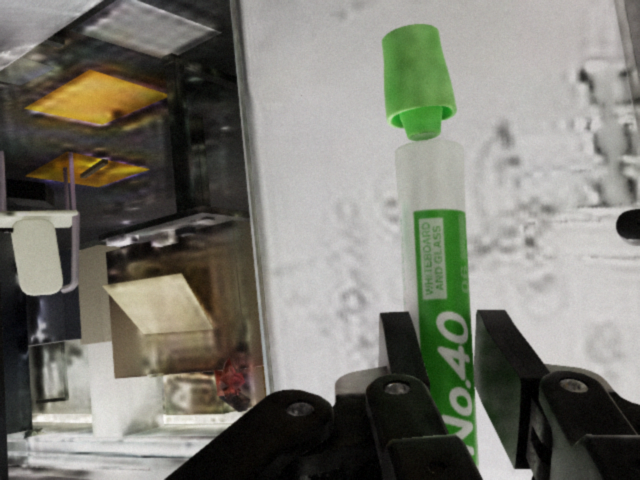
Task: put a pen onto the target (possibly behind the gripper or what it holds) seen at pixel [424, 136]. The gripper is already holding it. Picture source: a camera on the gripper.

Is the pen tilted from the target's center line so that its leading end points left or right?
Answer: Right
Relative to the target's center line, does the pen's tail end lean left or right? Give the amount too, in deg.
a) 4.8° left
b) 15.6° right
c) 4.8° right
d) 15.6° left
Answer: a
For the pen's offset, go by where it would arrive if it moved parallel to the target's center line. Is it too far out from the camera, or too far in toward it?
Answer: Too far out from the camera, 2.7 mm.
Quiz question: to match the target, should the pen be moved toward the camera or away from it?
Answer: Toward it
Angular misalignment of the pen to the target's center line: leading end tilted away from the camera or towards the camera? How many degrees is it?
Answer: 1.9° away
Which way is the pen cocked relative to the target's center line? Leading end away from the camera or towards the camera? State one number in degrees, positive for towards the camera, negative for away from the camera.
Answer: -1.9
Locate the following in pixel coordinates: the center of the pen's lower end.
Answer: (428, 148)
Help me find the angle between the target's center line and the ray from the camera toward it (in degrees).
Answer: 74.5
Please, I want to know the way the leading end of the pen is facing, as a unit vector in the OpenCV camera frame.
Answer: [-0.02, -0.99, 0.15]
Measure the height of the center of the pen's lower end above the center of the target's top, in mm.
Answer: 2.8
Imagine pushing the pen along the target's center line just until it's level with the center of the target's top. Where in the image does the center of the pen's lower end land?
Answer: (427, 138)
